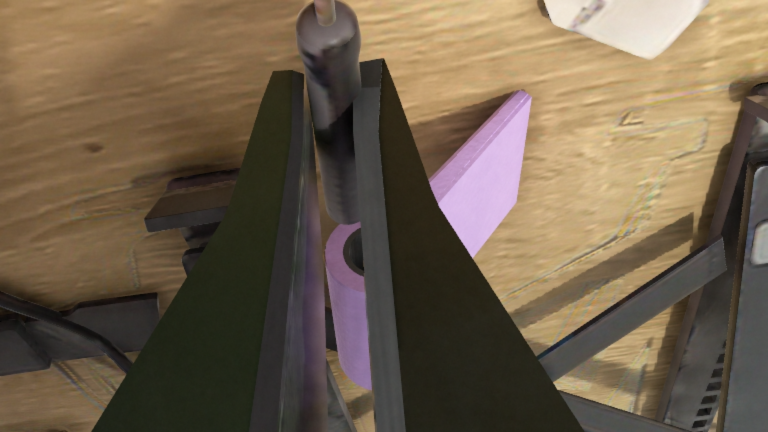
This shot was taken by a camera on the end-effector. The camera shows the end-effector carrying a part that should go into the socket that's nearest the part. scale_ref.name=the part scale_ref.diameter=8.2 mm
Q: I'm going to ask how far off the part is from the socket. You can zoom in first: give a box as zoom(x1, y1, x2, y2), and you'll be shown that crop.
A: zoom(200, 0, 570, 370)
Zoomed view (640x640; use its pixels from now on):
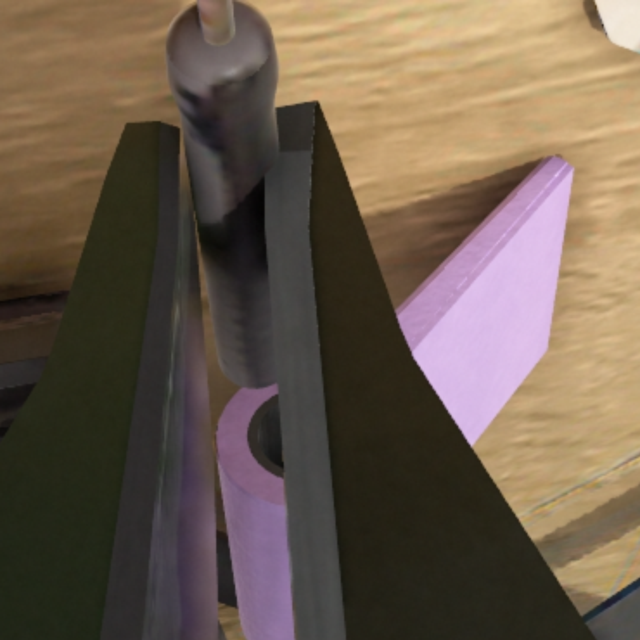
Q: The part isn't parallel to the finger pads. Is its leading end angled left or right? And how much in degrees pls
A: 0°
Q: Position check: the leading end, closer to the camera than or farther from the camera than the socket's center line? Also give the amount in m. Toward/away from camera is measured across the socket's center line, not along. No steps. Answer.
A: 0.003 m closer
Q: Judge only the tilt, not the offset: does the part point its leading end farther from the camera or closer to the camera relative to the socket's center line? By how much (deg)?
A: 19° farther
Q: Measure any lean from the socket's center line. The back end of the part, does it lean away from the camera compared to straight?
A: No
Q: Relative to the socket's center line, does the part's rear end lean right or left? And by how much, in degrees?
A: 0°
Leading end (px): [256, 357]
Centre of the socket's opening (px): [307, 433]
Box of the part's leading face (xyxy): [218, 322, 294, 392]
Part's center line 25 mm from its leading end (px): [244, 251]
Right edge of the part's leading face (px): [294, 354]
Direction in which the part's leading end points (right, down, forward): [0.00, 0.37, 0.93]
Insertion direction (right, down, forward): [0.03, 0.65, 0.76]
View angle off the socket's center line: 38°
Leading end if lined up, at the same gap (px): [301, 330]
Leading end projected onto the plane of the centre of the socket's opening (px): [266, 459]
